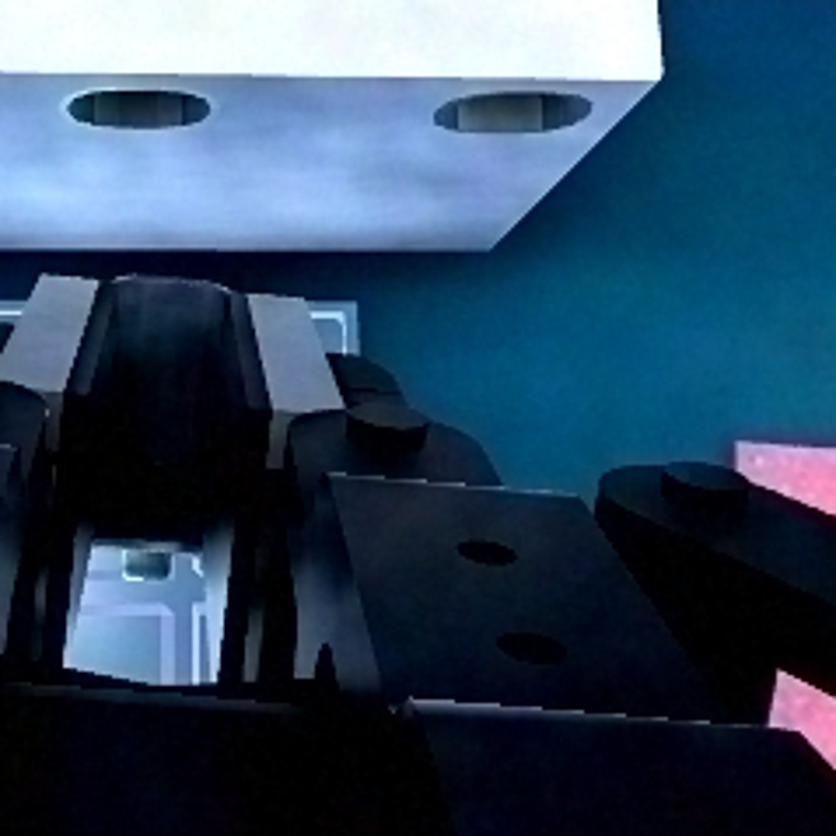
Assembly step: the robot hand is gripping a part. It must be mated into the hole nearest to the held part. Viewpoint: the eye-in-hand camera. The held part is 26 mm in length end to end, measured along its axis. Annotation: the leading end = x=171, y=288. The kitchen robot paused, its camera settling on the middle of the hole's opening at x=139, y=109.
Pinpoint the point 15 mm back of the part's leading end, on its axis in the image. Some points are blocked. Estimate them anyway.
x=156, y=450
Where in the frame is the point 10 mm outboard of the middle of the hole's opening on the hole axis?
x=139, y=211
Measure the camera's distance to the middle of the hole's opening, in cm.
15.5 cm
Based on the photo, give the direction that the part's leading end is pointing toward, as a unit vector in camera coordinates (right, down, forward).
[0.07, -0.96, 0.26]
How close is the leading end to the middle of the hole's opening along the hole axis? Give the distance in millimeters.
17.7 mm
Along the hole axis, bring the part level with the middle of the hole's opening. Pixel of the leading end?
x=170, y=105
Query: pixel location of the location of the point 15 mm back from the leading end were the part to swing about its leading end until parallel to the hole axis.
x=172, y=451
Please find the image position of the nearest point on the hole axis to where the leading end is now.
x=139, y=291
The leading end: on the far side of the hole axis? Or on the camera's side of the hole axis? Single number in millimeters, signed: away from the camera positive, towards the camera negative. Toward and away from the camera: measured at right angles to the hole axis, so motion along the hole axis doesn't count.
-1.5
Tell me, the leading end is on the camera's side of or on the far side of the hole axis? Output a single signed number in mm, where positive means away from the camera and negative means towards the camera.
-1.5
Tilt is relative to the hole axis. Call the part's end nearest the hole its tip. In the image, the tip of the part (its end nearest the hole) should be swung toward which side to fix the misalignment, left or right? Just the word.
left
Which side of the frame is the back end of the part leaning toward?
Left
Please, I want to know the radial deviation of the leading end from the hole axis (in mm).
3.3
